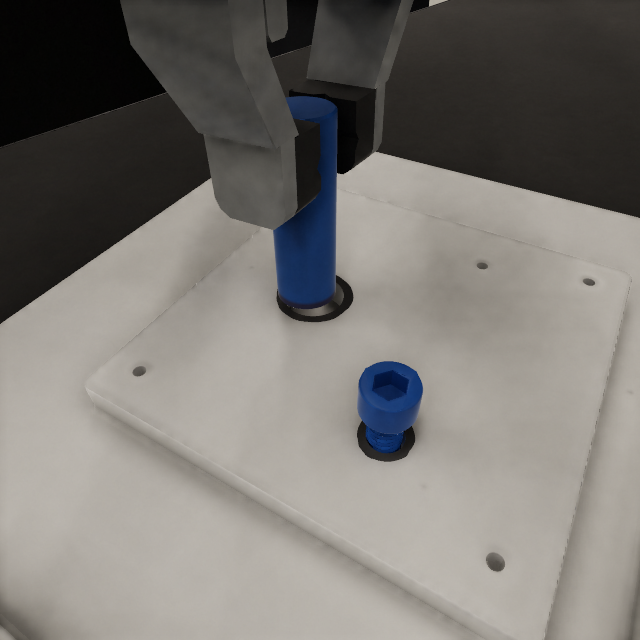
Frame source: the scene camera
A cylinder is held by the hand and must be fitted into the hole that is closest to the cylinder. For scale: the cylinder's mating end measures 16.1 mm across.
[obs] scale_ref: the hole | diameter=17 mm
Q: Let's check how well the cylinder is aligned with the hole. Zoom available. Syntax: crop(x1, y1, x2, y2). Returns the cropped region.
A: crop(110, 50, 430, 370)
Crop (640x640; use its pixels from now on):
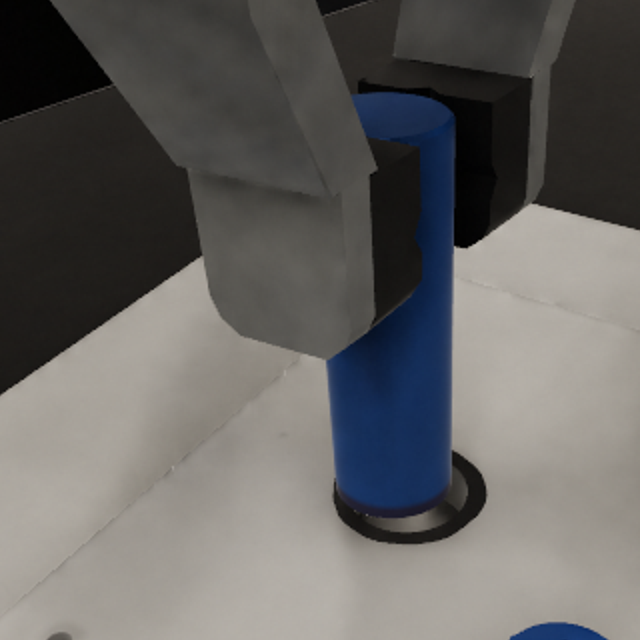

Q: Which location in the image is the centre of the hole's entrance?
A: (407, 490)

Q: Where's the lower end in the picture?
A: (393, 484)

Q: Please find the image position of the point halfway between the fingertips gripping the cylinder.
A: (393, 275)

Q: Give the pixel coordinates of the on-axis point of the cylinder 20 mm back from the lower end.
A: (390, 359)

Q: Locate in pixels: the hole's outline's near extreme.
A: (409, 532)

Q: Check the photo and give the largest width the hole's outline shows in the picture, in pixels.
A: 119

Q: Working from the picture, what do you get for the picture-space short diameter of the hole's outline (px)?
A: 80

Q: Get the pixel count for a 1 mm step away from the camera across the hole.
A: 4.7

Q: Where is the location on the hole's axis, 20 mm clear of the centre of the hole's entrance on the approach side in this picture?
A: (404, 376)

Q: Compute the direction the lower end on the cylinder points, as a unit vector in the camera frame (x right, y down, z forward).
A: [0.00, 0.76, 0.65]

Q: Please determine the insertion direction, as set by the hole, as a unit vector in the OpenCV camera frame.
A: [0.02, 0.71, 0.71]

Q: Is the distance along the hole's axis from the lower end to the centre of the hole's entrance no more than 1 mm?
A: no

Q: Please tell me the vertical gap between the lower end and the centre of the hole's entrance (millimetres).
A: 3

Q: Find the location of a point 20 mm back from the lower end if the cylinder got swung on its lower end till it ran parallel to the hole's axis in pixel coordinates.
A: (388, 365)

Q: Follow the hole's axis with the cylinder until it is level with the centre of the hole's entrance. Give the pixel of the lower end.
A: (394, 503)

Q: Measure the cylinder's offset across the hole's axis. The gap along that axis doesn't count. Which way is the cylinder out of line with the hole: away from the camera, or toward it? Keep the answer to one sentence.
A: It is out of line toward the camera.

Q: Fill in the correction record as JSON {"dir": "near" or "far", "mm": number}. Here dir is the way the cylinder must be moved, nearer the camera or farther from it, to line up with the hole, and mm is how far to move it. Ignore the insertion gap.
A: {"dir": "far", "mm": 2}

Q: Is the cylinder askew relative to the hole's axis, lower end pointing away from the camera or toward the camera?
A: toward

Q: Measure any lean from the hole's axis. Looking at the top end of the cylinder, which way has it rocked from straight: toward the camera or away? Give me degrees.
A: Away from the camera, 4°

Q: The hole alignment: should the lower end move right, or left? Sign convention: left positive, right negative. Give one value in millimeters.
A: -2
